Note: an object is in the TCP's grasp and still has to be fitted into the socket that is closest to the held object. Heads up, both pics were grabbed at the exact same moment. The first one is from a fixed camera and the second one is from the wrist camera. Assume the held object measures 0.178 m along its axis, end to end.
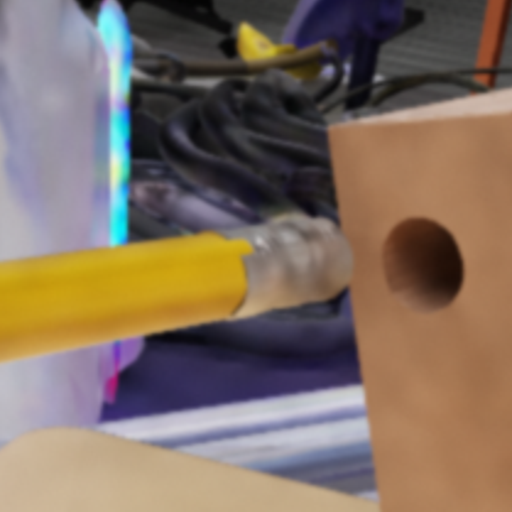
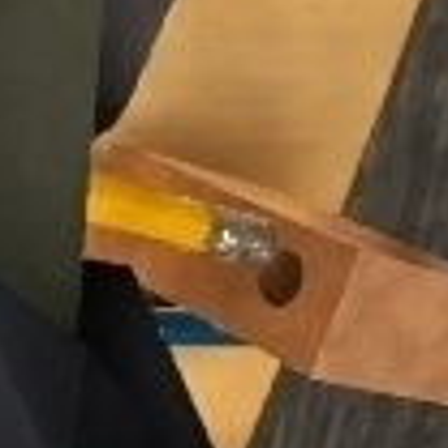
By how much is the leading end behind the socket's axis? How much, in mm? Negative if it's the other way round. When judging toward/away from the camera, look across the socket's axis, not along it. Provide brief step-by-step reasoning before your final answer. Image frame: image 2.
Image 2: leading end at (257, 243), socket at (281, 277)
Image 1: leading end at (319, 259), socket at (421, 265)
Let g be the gap along the axis, d the offset away from image 2's camera, and s the offset downward in image 2
s ≈ -4.3 mm
In image 2 it looks 4.9 mm out along the axis: 0.71 g + 0.7 d + 0.01 s = 4.9
In image 1 it looks -3.6 mm across the axis (down is positive): 0.99 d + 0.11 s = -3.6
Solving: g = 10.1 mm, d = -3.2 mm
=> -3.2
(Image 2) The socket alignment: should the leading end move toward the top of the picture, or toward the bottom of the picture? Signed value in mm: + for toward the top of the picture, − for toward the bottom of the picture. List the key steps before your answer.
Leading end at (257, 243), socket at (281, 277)
Gap along the axis ≈ 10.0 mm
Pushed straight in, it lands at (301, 255)
Its miss has a component of 26.9 px toward the top of the picture
Scale that way ≈ 6.31 px/mm
Offset = 26.9 / 6.31 = 4.3 mm
=> -4.3
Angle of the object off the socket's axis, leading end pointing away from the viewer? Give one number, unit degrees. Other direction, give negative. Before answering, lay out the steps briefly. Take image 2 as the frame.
If it were straight, the object would be seen about 46° from end-on
It's seen about 42° from end-on
Its back end leans 46 - 42 = 4° toward the viewer, so its leading end points away from the viewer
=> 4
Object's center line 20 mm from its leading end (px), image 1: (176, 283)
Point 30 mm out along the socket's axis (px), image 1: (226, 331)
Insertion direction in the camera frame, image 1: [0.52, -0.29, 0.80]
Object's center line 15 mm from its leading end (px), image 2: (191, 225)
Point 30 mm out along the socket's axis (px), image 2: (139, 241)
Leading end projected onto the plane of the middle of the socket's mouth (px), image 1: (379, 240)
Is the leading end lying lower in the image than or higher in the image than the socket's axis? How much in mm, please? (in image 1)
Higher, 3.5 mm
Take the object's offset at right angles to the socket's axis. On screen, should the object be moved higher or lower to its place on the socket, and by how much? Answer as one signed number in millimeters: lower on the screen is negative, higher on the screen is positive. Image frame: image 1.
-3.5 mm
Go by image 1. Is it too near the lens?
No
